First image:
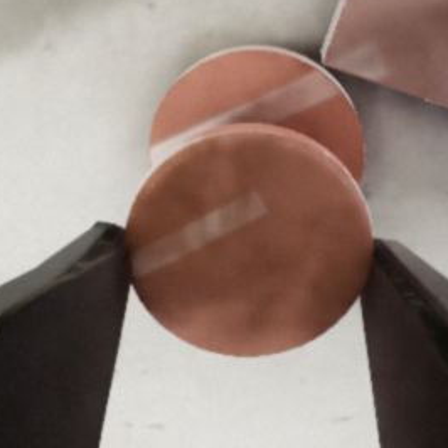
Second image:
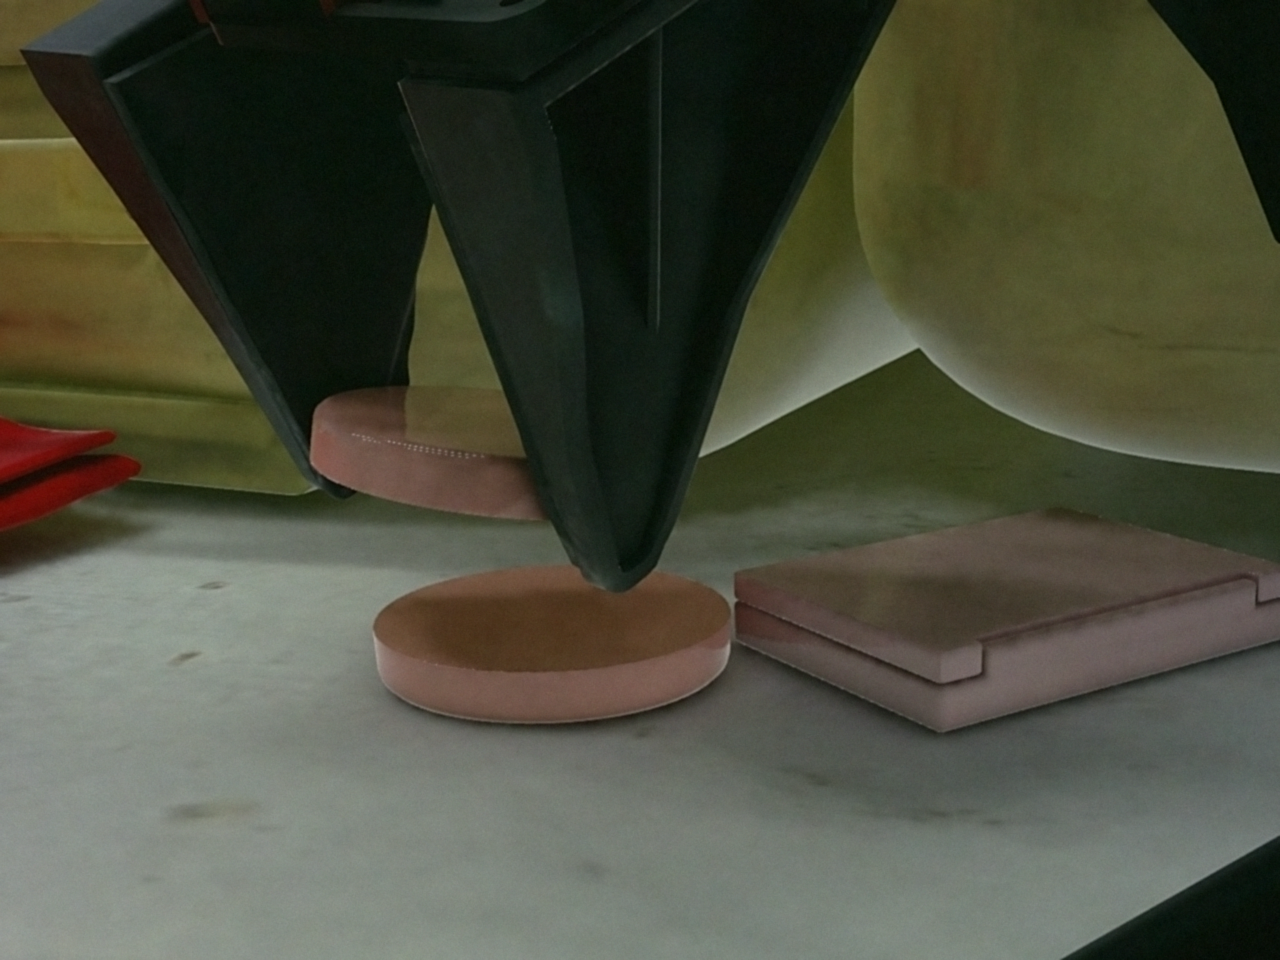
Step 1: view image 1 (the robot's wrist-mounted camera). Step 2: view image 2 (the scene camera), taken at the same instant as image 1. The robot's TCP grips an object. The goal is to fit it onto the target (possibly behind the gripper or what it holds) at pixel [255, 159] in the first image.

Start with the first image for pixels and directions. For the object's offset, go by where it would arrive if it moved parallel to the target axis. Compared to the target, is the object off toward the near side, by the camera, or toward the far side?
Toward the far side, 10 mm.

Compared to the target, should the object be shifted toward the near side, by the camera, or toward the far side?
Toward the near side, 10 mm.

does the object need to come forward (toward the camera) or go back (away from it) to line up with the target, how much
forward, 10 mm

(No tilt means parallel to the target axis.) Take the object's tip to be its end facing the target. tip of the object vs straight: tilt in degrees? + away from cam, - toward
+7°

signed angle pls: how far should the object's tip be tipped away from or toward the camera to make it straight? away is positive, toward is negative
-7°

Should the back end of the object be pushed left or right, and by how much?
Left, 5°
